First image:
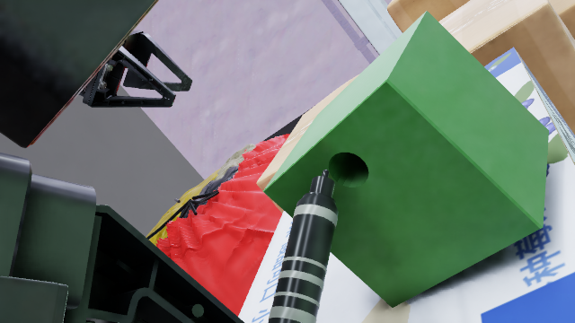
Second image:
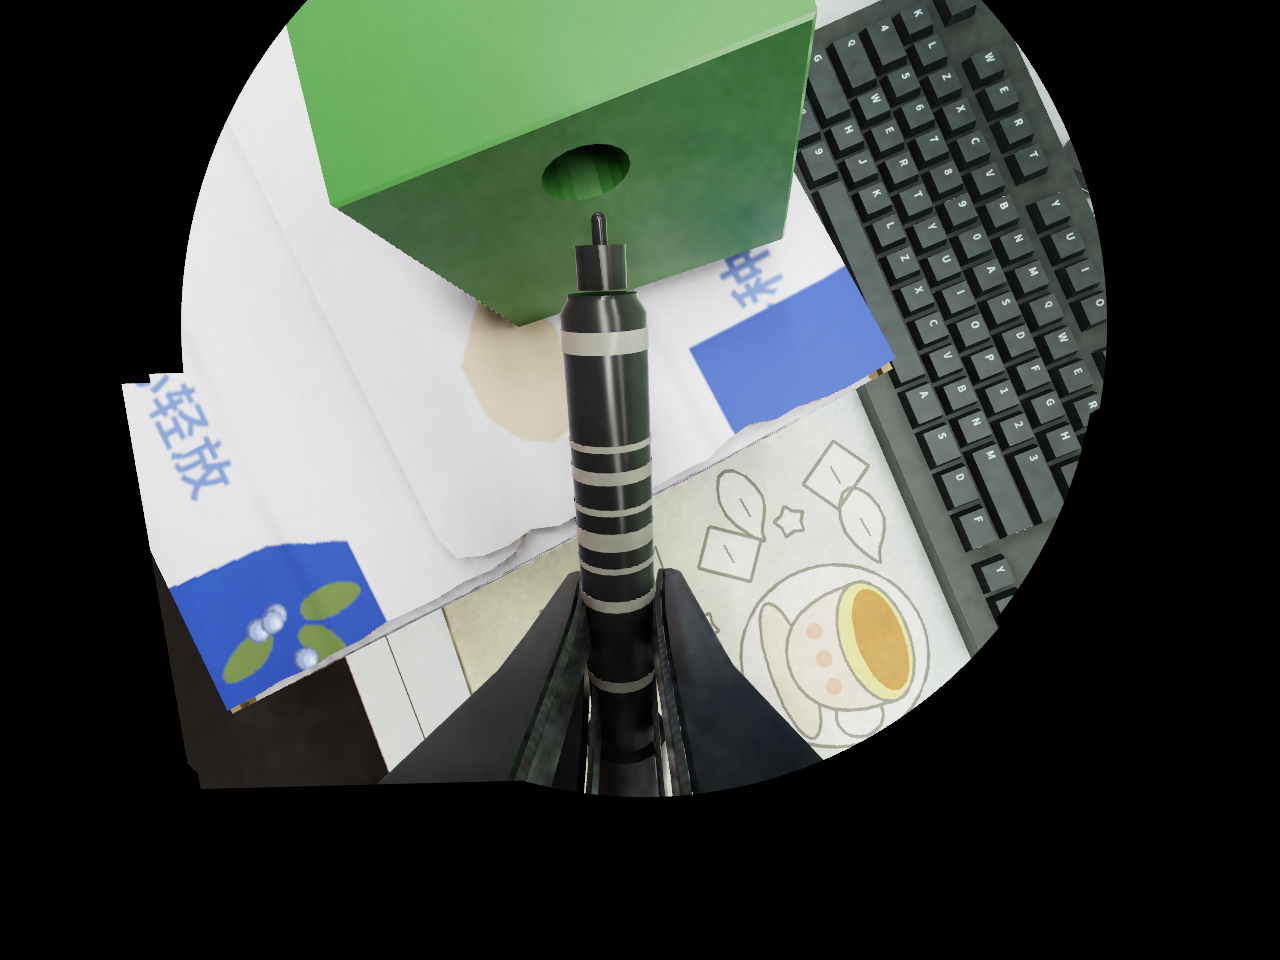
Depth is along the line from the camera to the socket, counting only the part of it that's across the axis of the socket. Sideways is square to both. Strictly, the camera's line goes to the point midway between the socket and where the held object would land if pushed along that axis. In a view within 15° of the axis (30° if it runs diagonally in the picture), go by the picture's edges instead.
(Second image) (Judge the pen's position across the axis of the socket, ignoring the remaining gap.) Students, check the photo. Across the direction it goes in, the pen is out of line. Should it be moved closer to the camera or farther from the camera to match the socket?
Farther

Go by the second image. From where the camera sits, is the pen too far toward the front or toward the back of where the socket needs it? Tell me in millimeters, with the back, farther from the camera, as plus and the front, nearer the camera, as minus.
-6.7 mm

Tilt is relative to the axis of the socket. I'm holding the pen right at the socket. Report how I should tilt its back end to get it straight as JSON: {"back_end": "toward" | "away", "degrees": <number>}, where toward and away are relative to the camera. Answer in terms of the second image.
{"back_end": "toward", "degrees": 24}

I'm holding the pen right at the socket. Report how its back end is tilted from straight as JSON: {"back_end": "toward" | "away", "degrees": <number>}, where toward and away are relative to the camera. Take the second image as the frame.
{"back_end": "away", "degrees": 24}

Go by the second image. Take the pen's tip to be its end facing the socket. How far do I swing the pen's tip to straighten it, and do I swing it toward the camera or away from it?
24°, away from the camera

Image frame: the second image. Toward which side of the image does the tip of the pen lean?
Right
